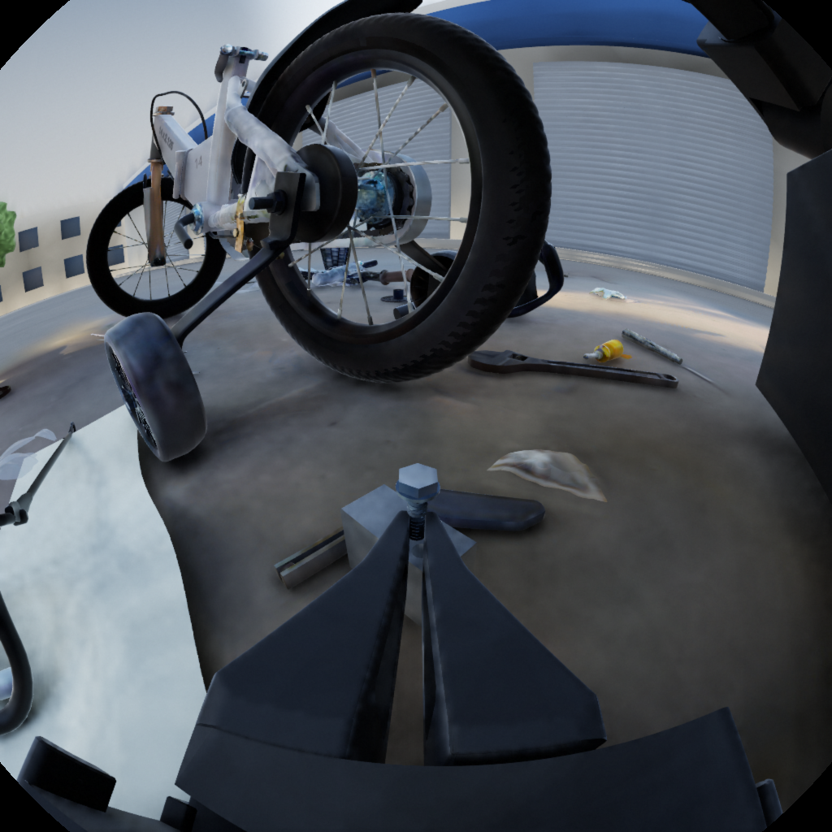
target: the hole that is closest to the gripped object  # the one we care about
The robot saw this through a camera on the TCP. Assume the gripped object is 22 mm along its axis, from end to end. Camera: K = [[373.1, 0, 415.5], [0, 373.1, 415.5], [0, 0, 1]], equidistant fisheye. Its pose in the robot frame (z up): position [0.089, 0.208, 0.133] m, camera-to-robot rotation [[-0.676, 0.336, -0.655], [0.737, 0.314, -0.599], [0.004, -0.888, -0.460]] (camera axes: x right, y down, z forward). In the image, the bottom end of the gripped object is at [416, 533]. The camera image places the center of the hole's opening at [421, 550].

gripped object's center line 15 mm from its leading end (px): [417, 494]
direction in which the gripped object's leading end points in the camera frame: [-0.02, 0.89, 0.45]
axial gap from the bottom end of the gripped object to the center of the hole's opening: 16.6 mm
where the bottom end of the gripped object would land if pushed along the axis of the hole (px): [416, 568]
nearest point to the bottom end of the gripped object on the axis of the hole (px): [422, 515]
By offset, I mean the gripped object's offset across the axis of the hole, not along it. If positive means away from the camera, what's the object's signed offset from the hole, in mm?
-8.1 mm
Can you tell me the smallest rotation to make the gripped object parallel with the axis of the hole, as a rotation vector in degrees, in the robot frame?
[0, 1, 0]
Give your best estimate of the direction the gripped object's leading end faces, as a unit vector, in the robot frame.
[0.02, 0.00, -1.00]
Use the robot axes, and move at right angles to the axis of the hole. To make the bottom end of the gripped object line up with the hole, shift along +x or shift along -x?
-x
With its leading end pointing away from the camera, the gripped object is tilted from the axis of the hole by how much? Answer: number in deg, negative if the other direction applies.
-1
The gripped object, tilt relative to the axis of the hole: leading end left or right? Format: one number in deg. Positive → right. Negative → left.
-1
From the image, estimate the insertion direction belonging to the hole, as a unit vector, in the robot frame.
[0.00, 0.00, -1.00]
